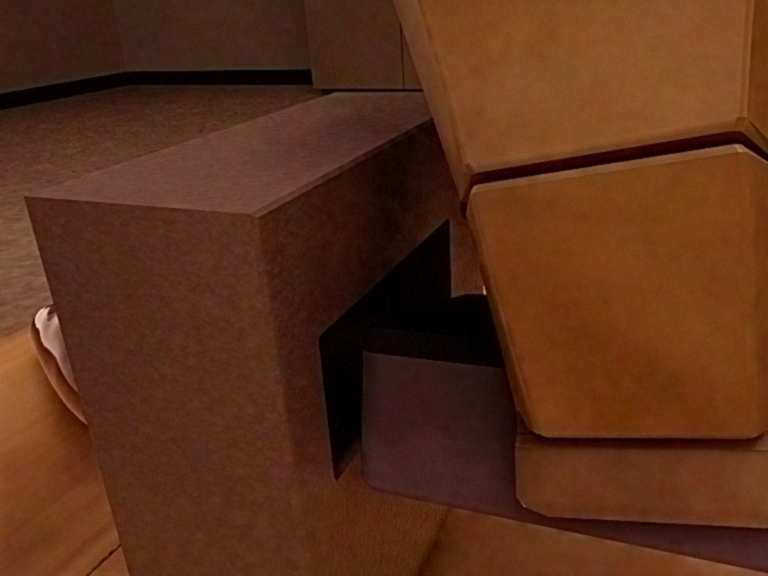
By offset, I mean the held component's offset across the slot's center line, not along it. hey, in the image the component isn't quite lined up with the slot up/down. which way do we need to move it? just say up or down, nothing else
up
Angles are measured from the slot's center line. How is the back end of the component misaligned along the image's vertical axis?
Tilted up
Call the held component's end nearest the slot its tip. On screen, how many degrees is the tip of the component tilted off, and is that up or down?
3°, down
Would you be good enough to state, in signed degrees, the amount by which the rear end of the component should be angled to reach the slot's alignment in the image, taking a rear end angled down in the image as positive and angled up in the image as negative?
+3°
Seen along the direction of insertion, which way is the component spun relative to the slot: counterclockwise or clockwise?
It's spun clockwise.
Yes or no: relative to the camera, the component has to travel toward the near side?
Yes
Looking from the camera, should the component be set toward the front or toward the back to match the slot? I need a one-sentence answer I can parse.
It should be set toward the front.
